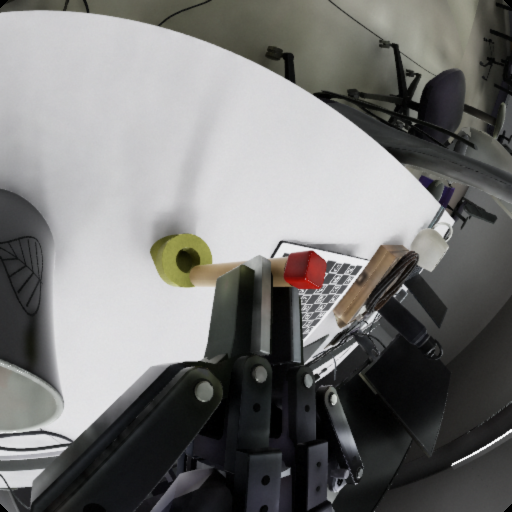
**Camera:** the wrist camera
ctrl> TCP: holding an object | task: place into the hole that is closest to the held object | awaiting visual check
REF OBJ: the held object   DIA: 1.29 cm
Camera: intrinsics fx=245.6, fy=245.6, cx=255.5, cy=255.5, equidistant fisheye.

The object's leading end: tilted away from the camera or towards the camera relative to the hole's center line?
towards
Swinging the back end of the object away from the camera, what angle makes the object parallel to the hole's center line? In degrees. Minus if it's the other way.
-5
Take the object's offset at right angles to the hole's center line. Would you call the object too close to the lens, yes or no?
No
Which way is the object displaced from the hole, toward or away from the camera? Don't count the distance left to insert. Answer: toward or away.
away
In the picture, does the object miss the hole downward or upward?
It misses downward in the picture.
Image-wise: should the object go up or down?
Up
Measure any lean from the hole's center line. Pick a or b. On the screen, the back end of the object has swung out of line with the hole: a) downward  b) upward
a
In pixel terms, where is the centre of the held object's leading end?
x=199, y=276
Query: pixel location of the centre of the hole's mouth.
x=188, y=260
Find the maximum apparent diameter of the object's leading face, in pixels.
22
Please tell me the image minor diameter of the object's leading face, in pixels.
19
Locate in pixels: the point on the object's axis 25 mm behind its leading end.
x=221, y=275
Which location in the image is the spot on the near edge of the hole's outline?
x=176, y=262
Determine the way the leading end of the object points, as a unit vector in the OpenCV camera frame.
[-0.65, 0.09, 0.76]
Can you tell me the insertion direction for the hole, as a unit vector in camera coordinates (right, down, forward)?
[-0.57, 0.10, 0.81]
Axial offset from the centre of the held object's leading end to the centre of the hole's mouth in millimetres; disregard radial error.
8.4 mm
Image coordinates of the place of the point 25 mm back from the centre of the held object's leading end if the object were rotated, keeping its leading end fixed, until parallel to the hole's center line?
x=217, y=274
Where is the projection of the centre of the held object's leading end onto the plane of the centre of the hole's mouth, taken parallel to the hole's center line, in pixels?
x=194, y=276
